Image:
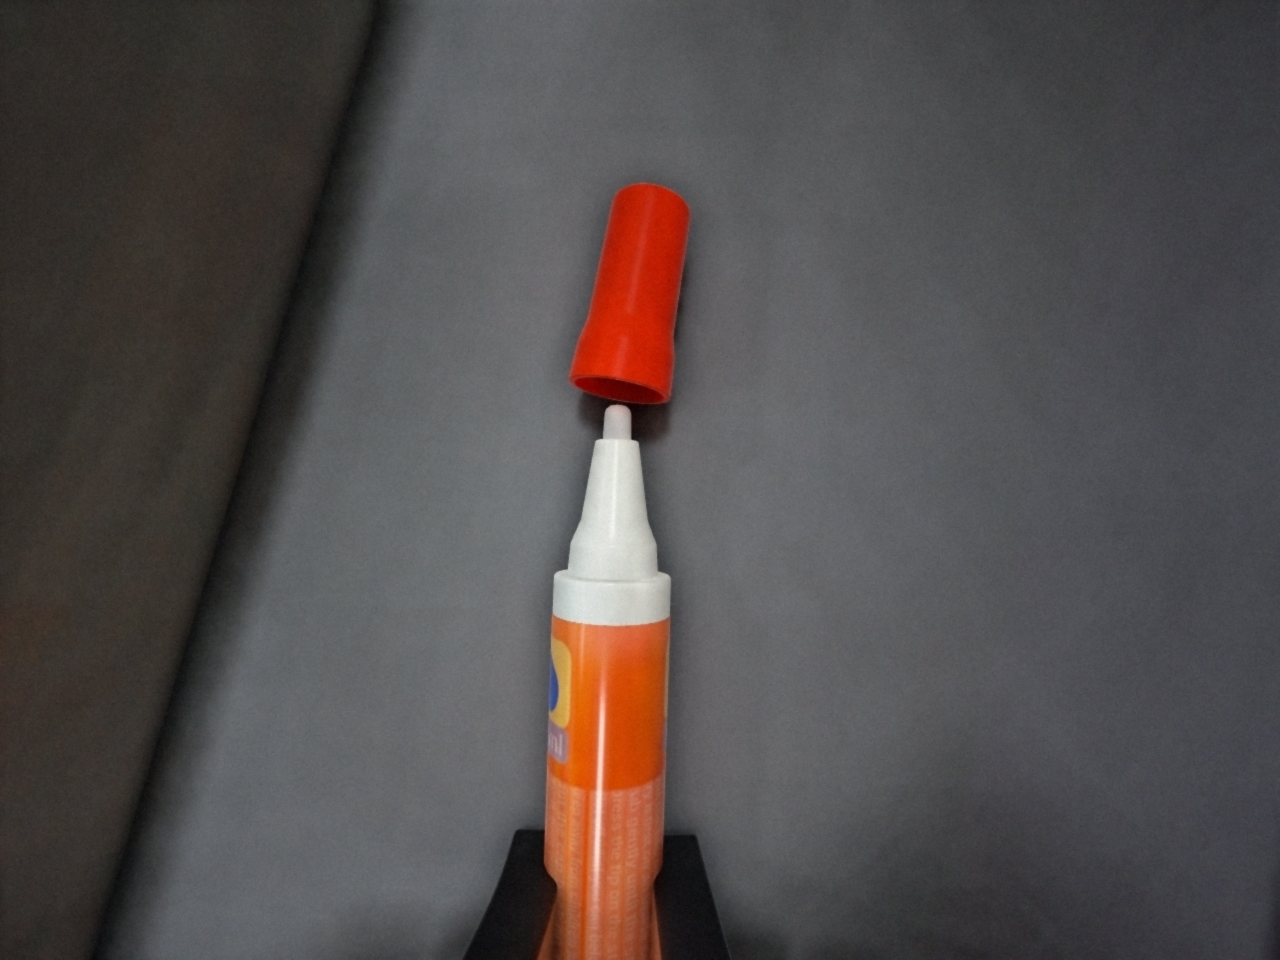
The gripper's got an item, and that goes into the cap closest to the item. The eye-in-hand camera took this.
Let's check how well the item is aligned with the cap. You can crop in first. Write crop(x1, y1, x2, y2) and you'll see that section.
crop(520, 310, 790, 580)
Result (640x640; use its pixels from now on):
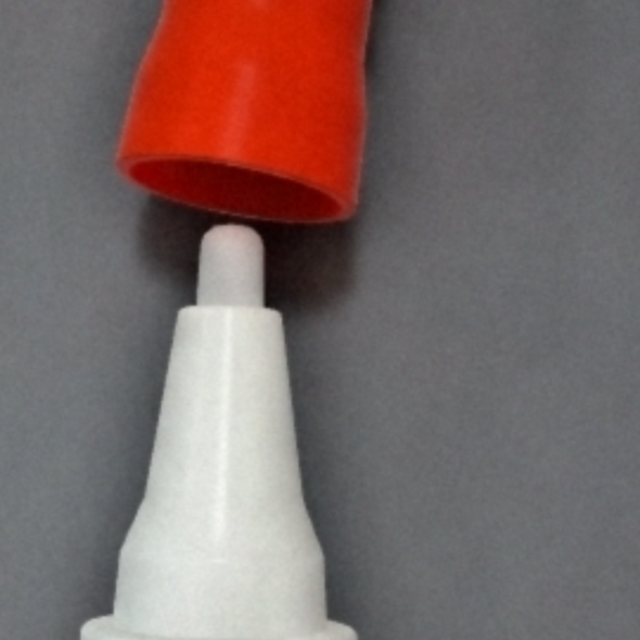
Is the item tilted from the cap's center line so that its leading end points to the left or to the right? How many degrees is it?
Left, 8°
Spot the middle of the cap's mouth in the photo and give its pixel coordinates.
(235, 191)
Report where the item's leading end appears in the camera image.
(232, 227)
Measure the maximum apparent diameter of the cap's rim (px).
216 px
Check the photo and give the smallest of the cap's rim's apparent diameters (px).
46 px
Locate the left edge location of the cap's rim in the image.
(128, 171)
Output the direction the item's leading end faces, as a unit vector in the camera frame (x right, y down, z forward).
[0.03, -1.00, 0.05]
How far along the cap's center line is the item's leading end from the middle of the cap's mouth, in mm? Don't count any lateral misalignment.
2.2 mm
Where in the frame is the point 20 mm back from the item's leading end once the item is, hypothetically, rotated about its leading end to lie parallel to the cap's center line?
(173, 562)
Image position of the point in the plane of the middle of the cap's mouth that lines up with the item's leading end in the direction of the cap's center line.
(239, 191)
